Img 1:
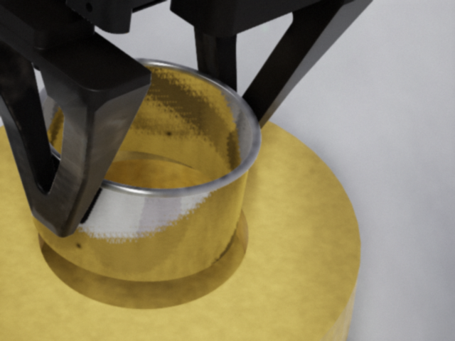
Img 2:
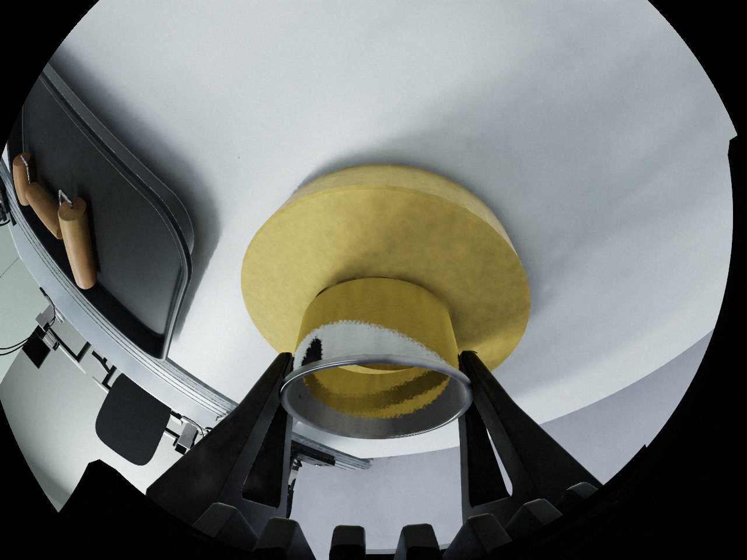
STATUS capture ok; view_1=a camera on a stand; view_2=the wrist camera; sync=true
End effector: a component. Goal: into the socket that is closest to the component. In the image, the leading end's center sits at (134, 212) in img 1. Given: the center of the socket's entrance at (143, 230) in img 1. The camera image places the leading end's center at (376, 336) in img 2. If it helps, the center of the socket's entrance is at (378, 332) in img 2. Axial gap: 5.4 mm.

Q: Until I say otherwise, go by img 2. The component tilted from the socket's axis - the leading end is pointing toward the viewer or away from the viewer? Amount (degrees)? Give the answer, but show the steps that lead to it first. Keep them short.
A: If it were straight, the component would be seen about 52° from end-on
It's seen about 51° from end-on
Its back end leans 52 - 51 = 1° toward the viewer, so its leading end points away from the viewer
Answer: 1° away
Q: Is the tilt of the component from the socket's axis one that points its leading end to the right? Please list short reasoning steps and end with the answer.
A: Leading end at (376, 336)
30 mm back along its center line: (376, 398)
If it were straight, that would be at (365, 397)
The difference has a component of 11.2 px to the right
At about 2.71 px/mm, that's 11.2 / 2.71 = 4.1 mm
Its back end leans asin(4.1 / 30) = 8° that way, so its leading end points to the left
Answer: No
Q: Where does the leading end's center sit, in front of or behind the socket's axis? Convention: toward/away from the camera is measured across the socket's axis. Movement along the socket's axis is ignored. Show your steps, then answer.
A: Img 2: leading end at (376, 336), socket at (378, 332)
Img 1: leading end at (134, 212), socket at (143, 230)
Let g be the gap along the axis, d the offset away from img 2's camera, and s the offset to the right in img 2
s ≈ -0.7 mm
In img 2 it looks 1.7 mm out along the axis: 0.78 g + 0.63 d = 1.7
In img 1 it looks 5.7 mm out along the axis: 0.7 g - 0.56 d + 0.44 s = 5.7
Solving: g = 5.4 mm, d = -4.0 mm
Answer: In front
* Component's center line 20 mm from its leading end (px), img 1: (141, 162)
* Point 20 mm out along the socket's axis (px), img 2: (372, 369)
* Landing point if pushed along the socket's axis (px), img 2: (377, 326)
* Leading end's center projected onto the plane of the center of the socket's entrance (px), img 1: (134, 224)
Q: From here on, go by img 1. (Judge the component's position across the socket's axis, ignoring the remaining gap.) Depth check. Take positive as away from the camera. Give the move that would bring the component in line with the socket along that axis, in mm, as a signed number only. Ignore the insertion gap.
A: -2.7
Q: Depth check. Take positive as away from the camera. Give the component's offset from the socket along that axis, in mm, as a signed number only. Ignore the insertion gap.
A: +2.7
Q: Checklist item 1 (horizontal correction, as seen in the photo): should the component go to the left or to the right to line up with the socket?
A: Right
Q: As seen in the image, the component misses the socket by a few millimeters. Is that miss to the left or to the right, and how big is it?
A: To the left, 2.9 mm
